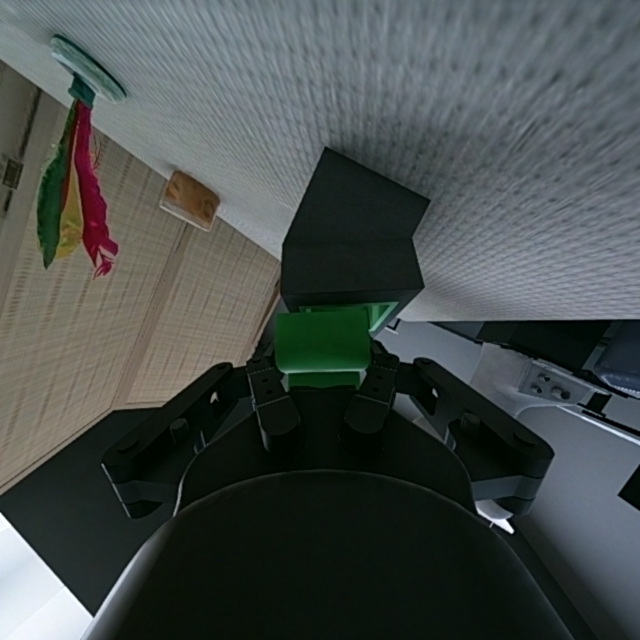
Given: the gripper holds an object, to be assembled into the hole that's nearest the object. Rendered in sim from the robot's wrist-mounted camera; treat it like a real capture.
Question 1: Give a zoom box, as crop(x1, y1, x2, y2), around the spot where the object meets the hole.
crop(120, 180, 420, 480)
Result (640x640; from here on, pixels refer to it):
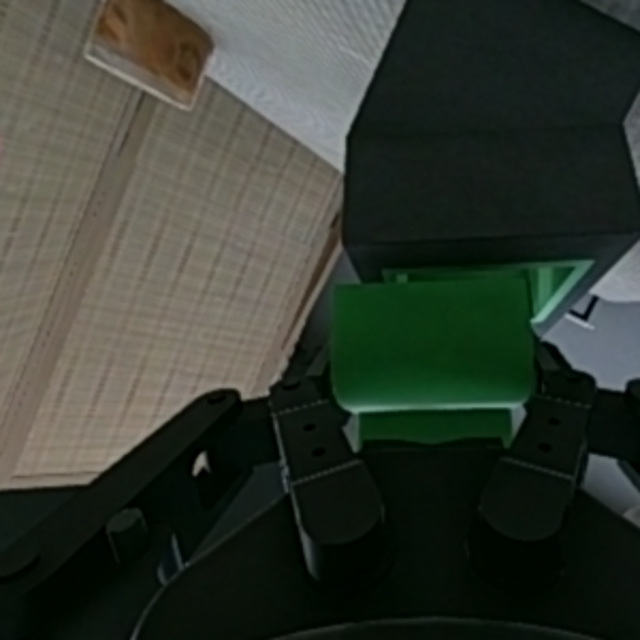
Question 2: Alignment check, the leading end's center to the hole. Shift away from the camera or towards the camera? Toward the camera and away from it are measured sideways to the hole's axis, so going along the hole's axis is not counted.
Away
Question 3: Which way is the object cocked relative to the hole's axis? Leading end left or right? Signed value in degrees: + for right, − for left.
1
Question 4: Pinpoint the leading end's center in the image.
(430, 312)
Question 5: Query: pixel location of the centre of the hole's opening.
(477, 300)
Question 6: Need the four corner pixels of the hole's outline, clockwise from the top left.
(394, 274), (577, 266), (535, 319), (407, 324)
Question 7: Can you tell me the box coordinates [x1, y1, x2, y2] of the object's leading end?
[331, 278, 526, 335]
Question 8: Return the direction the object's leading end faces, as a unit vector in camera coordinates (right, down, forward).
[-0.02, -0.94, 0.35]
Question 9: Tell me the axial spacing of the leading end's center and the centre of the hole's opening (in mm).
8 mm
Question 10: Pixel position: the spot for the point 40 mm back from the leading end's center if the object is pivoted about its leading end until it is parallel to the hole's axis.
(435, 417)
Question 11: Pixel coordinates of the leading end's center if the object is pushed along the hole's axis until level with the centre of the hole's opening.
(429, 292)
